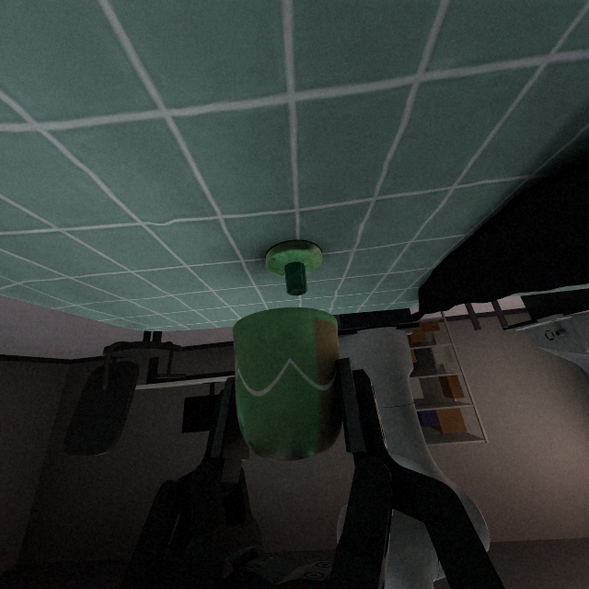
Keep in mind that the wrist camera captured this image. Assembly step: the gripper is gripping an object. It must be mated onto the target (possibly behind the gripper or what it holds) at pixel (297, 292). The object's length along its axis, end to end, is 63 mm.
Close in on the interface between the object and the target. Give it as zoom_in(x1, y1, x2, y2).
zoom_in(210, 240, 370, 400)
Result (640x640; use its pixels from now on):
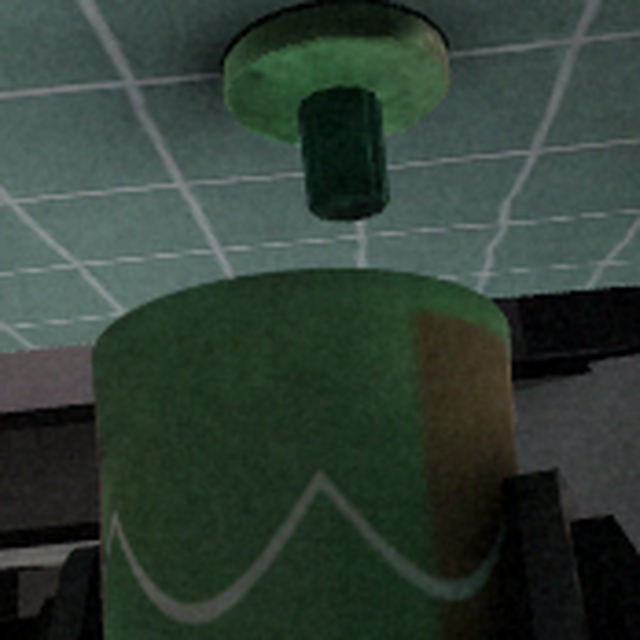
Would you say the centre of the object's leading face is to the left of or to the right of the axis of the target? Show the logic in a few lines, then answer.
Leading end at (302, 348), target at (349, 210)
Gap along the axis ≈ 22.5 mm
Pushed straight on, it lands at (291, 208)
Its miss has a component of 57.2 px left
Scale that way ≈ 6.28 px/mm
Offset = 57.2 / 6.28 = 9.1 mm
Final answer: left
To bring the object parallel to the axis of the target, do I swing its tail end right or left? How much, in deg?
0 degrees
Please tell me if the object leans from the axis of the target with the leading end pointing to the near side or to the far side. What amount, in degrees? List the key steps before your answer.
If it were straight, the object would be seen about 77° from end-on
It's seen about 71° from end-on
Its tail end leans 77 - 71 = 6° to the near side, so its leading end points to the far side
Final answer: far side, 6 degrees
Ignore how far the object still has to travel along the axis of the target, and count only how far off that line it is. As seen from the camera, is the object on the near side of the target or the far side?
near
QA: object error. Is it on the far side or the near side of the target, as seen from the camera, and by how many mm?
Near side, 3.3 mm
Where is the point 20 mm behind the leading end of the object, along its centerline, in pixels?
(312, 487)
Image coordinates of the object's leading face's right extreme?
(505, 329)
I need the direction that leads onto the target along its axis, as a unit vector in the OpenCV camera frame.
[-0.09, -0.93, 0.36]
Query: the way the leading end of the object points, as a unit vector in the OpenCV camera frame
[-0.09, -0.89, 0.45]
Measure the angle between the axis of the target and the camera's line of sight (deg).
69 degrees
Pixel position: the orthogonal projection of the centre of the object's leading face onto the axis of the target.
(363, 347)
